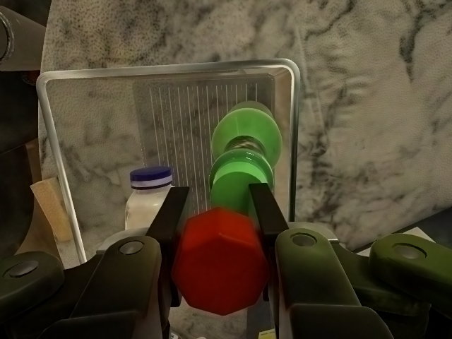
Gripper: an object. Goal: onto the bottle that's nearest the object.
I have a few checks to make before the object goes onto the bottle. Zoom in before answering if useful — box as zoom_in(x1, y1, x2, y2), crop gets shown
zoom_in(130, 150, 300, 320)
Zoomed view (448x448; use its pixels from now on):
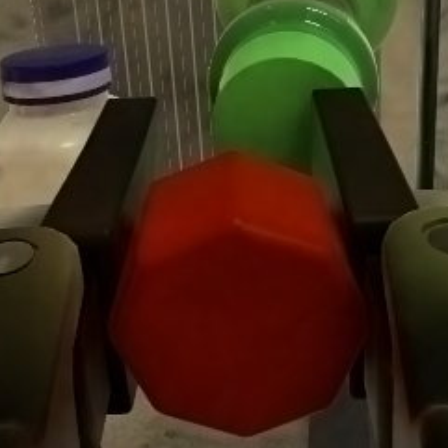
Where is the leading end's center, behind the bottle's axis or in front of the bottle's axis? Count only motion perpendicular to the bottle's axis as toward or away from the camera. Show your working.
Leading end at [238, 254], bottle at [286, 129]
Gap along the axis ≈ 28.2 mm
Pushed straight on, it lands at [262, 142]
Its miss has a component of 17.7 px away from the viewer
Scale that way ≈ 6.31 px/mm
Offset = 17.7 / 6.31 = 2.8 mm
=> behind
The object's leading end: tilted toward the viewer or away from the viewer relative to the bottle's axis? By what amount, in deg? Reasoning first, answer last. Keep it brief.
Leading end at [238, 254]
10 mm back along its center line: [238, 314]
If it were straight, that would be at [224, 315]
The difference has a component of 2.9 px toward the viewer
At about 8.77 px/mm, that's 2.9 / 8.77 = 0.3 mm
Its tail end leans asin(0.3 / 10) = 2° that way, so its leading end points away from the viewer
=> 2° away
